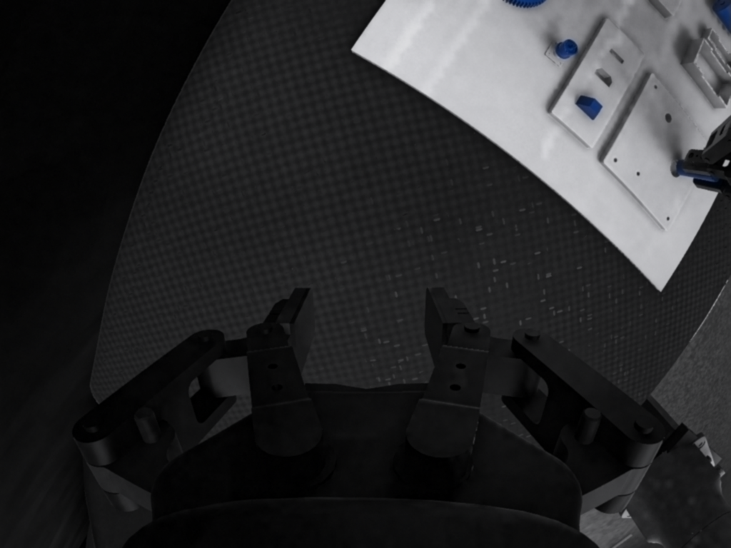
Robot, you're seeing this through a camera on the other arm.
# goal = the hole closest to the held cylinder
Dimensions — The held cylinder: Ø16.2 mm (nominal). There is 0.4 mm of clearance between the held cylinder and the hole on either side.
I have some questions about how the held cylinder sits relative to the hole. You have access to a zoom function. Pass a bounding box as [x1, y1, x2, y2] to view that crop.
[630, 110, 730, 210]
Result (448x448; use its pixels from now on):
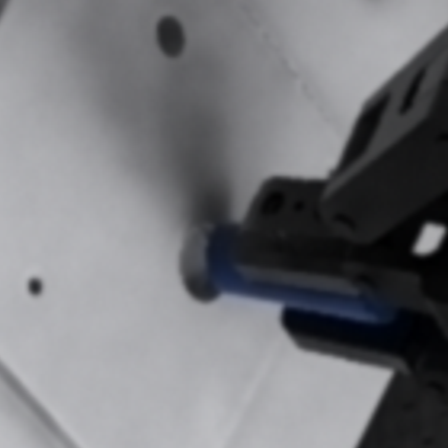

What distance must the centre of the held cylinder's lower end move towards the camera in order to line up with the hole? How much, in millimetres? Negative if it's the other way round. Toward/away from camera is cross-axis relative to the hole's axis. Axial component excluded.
3.5

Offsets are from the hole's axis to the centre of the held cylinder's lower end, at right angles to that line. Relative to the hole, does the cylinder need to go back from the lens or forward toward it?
Forward toward the lens, 3.5 mm.

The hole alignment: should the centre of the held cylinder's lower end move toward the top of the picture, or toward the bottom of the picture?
down

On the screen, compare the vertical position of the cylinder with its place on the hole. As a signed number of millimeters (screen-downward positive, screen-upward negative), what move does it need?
+1.9 mm

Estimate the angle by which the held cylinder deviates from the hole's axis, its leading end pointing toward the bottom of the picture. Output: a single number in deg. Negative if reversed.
0
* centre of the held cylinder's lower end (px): (227,257)
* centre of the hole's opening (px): (205,262)
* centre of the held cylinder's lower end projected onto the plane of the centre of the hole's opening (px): (216,255)
